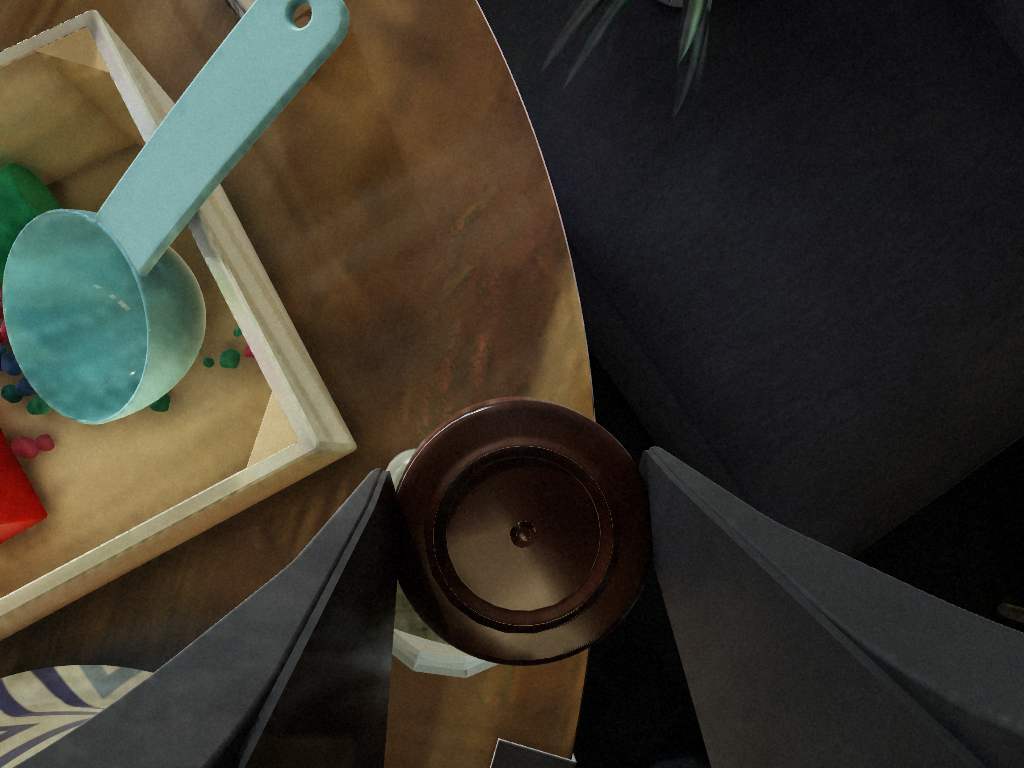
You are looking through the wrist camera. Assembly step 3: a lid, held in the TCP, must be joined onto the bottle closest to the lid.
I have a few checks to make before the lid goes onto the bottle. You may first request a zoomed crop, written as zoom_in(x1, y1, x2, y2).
zoom_in(220, 178, 810, 768)
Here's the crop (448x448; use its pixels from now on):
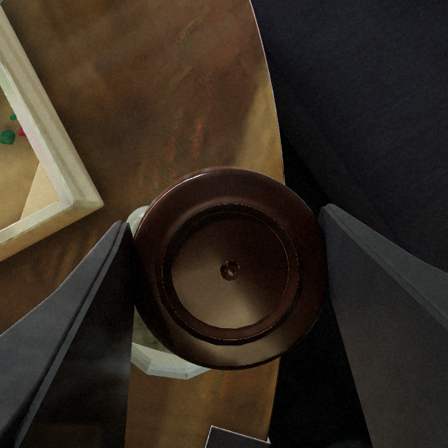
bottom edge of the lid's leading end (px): x=226, y=353
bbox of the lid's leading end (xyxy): [132, 166, 319, 352]
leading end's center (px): x=226, y=259
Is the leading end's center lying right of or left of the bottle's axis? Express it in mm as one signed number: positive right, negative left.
11.7
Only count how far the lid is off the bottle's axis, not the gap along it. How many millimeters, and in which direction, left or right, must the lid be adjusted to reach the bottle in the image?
11.7 mm, left
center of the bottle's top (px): x=178, y=301
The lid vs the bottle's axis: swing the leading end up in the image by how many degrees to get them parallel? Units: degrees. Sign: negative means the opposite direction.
-7
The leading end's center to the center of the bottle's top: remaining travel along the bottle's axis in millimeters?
Unclear when looking along the axis: probably 3 to 19 mm. A look from the side would settle it.
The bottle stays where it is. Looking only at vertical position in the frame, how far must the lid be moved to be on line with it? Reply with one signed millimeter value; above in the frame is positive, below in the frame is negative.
-11.4 mm
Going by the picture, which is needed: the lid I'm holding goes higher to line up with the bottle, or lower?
lower
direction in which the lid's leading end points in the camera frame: [-0.05, -0.02, 1.00]
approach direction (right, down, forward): [-0.06, 0.10, 0.99]
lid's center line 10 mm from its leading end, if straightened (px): x=229, y=263
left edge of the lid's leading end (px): x=131, y=259
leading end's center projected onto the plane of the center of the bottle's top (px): x=223, y=255
